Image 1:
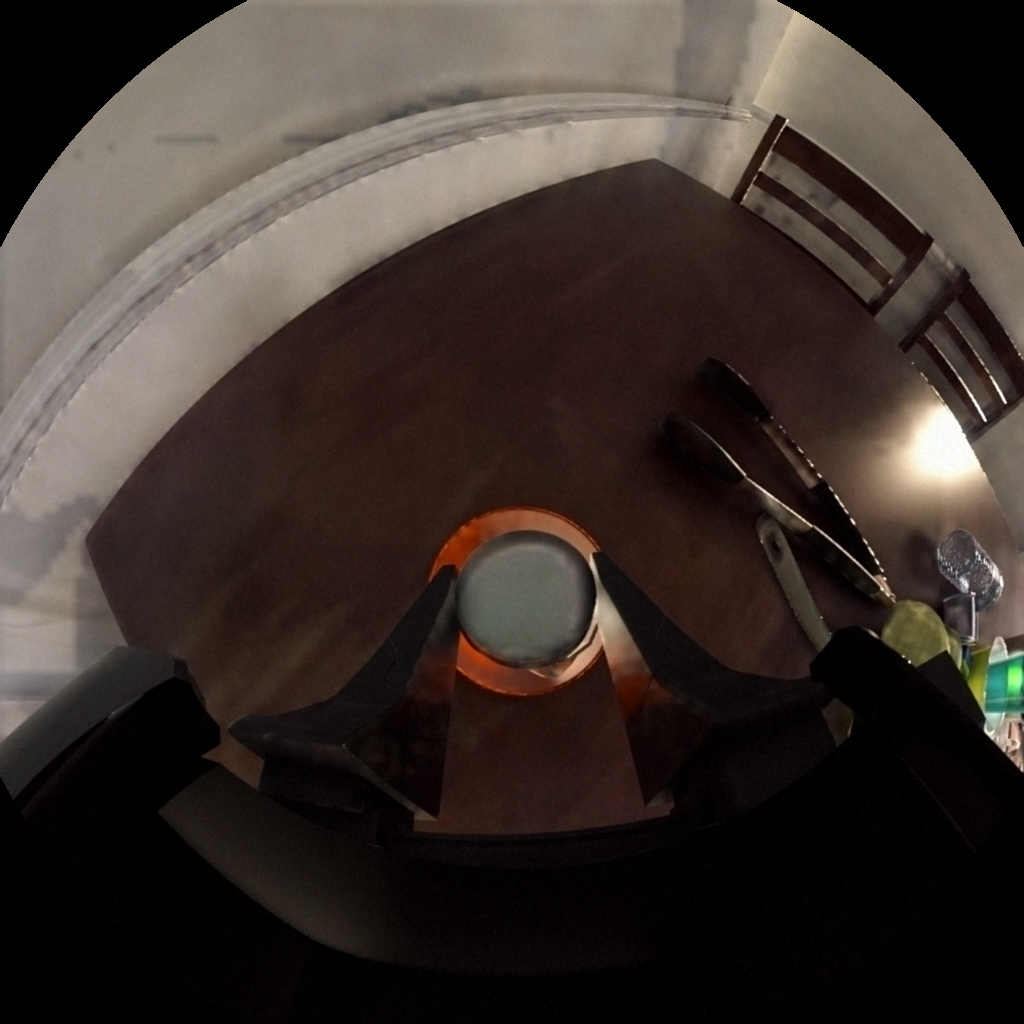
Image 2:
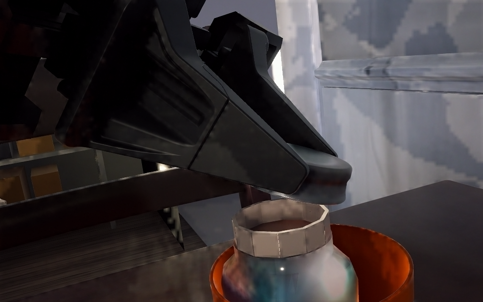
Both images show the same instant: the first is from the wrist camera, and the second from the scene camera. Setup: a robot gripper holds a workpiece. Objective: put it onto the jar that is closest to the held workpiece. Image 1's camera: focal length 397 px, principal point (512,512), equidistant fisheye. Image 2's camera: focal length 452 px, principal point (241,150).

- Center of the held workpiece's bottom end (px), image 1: (526,605)
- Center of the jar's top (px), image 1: (551,612)
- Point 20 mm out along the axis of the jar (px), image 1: (564,607)
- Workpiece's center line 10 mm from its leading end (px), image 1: (525,593)
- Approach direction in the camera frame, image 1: [-0.10, 0.31, 0.95]
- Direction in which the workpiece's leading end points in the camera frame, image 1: [0.08, 0.57, 0.82]
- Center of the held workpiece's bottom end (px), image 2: (290,185)
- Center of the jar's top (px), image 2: (279,213)
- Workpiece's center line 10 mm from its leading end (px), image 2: (296,160)
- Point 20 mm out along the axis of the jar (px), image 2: (273,162)
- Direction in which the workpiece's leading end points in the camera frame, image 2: [-0.21, 0.96, 0.18]
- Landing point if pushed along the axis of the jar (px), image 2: (292,205)
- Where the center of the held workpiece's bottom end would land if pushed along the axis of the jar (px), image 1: (523,607)
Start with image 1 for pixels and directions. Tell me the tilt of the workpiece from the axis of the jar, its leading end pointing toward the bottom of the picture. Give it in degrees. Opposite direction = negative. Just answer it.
17
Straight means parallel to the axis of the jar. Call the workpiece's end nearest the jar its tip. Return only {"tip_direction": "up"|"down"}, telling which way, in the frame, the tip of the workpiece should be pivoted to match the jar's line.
{"tip_direction": "up"}
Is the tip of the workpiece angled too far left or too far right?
Too far right
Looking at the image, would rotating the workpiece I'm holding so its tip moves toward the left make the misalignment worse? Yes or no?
No
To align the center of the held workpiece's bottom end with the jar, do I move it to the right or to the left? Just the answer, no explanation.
Right
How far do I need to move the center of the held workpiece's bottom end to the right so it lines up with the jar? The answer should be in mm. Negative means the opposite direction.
9
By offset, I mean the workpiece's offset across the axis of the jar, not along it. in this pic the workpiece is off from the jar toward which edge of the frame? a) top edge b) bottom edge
a
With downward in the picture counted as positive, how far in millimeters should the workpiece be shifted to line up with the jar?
+2 mm
